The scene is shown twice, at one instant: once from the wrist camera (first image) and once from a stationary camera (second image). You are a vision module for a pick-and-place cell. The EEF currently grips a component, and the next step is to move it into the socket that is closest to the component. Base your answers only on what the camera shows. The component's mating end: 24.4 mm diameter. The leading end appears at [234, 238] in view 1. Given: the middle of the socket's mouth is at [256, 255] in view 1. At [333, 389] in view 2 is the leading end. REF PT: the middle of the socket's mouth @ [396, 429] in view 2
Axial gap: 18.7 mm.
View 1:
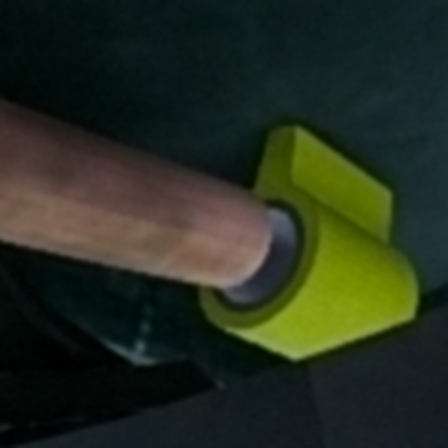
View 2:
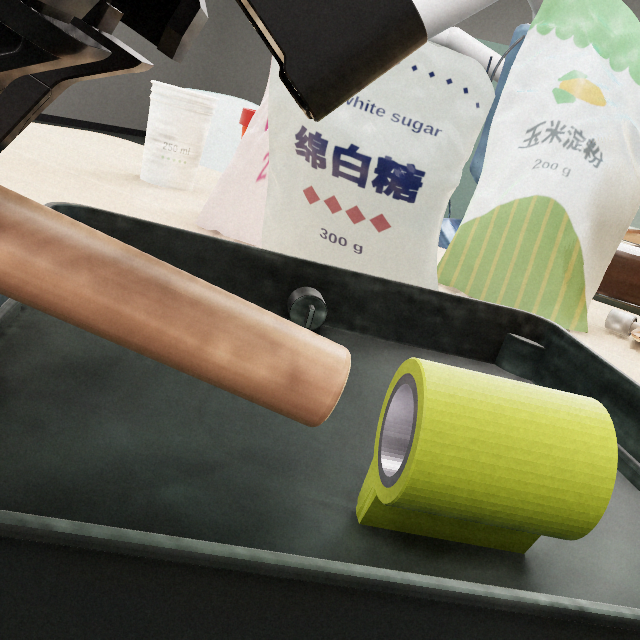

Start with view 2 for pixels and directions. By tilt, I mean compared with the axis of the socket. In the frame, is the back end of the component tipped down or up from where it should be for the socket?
up
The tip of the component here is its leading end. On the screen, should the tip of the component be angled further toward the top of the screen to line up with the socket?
Yes
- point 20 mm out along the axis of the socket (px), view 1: [208, 229]
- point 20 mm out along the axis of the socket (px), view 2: [326, 414]
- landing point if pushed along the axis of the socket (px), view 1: [277, 262]
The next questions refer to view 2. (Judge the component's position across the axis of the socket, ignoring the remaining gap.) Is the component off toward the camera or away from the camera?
away from the camera
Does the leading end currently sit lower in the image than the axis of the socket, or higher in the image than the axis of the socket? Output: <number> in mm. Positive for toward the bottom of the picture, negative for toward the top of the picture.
-7.1
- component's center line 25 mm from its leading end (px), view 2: [251, 352]
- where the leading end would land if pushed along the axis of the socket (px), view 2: [397, 403]
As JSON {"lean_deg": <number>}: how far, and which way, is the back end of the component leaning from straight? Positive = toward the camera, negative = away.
{"lean_deg": 3}
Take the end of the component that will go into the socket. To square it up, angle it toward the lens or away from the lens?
Toward the lens
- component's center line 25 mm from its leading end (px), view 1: [170, 221]
